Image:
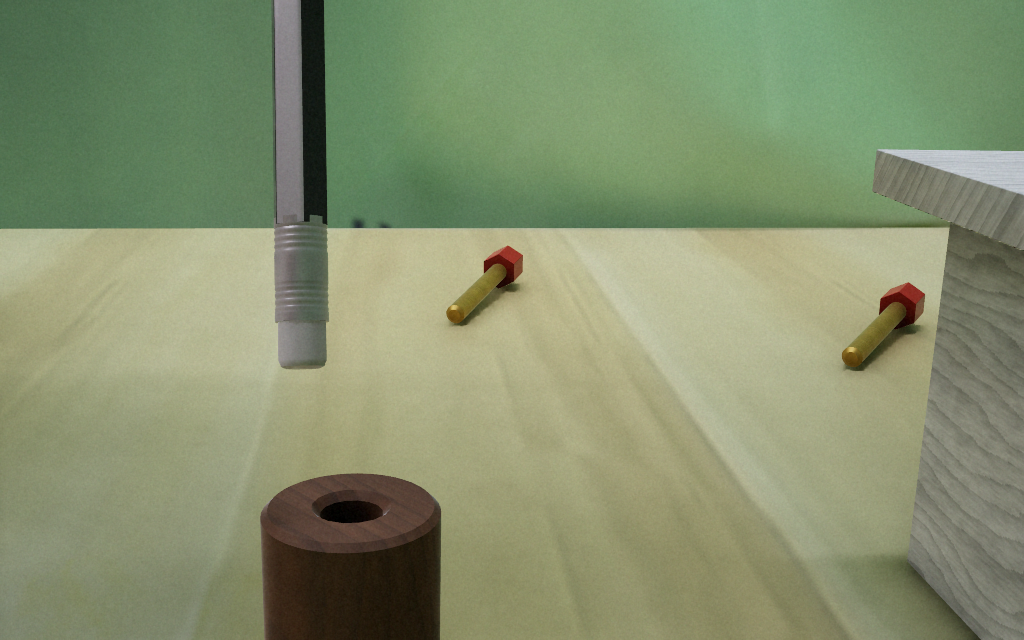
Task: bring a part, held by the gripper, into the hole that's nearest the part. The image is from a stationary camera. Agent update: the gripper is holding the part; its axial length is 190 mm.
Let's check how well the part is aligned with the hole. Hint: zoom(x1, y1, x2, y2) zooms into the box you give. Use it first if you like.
zoom(130, 160, 590, 620)
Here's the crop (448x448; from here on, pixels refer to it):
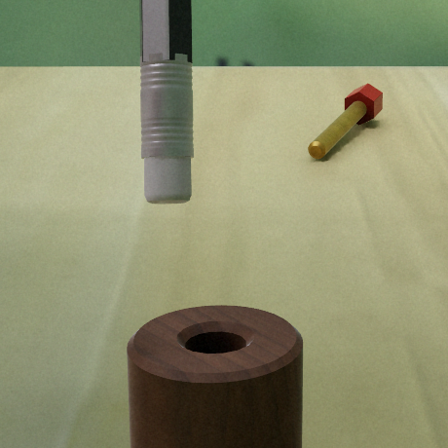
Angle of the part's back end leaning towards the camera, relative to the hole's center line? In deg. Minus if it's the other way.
-20
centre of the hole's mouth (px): (215, 336)
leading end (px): (168, 203)
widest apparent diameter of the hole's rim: 69 px
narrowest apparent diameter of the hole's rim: 29 px
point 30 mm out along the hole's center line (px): (213, 142)
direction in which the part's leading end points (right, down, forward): [0.03, 1.00, -0.08]
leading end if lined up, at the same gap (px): (214, 200)
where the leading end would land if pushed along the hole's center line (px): (171, 340)
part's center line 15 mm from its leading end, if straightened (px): (165, 100)
